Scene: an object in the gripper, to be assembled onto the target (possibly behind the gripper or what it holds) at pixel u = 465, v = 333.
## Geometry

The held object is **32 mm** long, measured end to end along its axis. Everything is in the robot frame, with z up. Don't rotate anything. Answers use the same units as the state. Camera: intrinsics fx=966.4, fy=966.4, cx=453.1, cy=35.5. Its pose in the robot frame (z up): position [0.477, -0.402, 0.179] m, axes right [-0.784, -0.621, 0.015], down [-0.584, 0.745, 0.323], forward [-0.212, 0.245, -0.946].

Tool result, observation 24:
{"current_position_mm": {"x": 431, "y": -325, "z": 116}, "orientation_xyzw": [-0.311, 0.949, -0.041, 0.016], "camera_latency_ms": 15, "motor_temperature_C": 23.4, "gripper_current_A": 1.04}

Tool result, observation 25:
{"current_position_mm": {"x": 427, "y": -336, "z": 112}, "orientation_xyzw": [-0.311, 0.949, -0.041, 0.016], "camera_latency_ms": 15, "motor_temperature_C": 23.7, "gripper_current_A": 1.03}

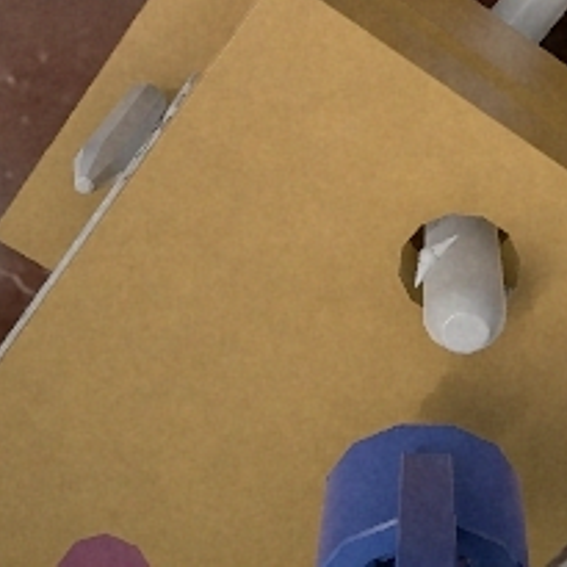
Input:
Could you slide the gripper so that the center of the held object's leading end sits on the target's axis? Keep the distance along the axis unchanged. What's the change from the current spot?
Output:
{"x": 8, "y": -17, "z": 0}
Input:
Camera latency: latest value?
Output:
15 ms
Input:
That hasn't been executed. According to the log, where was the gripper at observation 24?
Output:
{"x": 431, "y": -325, "z": 116}
